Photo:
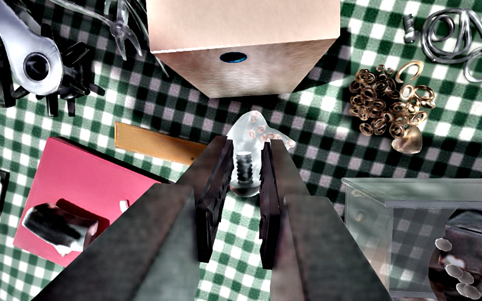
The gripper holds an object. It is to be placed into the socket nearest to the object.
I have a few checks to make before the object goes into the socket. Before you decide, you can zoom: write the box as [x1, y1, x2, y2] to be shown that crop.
[100, 40, 330, 270]
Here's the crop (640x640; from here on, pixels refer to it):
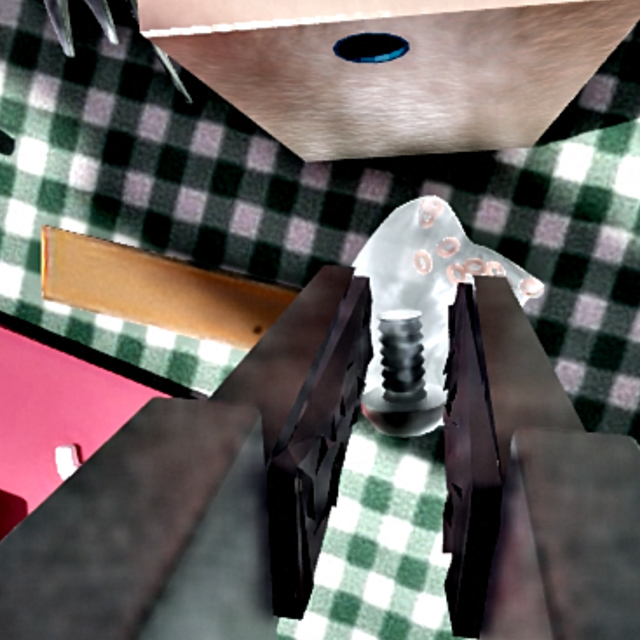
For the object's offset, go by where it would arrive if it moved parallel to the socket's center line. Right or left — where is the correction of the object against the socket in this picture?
Left
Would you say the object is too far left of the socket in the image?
No
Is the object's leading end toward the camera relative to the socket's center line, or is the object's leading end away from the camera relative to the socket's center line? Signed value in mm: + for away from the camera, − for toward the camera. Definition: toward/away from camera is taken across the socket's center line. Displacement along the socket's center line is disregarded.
3.6
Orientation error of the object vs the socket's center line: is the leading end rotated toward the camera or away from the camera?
Toward
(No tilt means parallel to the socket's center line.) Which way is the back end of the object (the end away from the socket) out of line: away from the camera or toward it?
Away from the camera
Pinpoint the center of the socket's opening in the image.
[371, 49]
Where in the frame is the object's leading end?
[399, 314]
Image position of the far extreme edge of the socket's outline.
[372, 61]
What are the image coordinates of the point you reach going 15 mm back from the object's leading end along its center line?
[406, 420]
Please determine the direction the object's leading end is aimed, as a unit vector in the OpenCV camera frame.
[-0.07, -0.98, -0.19]
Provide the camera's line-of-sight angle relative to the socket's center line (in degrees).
69°
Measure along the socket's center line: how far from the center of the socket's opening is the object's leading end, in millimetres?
32.5 mm
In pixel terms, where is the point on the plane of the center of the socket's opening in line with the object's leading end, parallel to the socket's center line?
[388, 59]
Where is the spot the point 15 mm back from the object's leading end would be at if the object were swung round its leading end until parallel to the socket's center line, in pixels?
[404, 425]
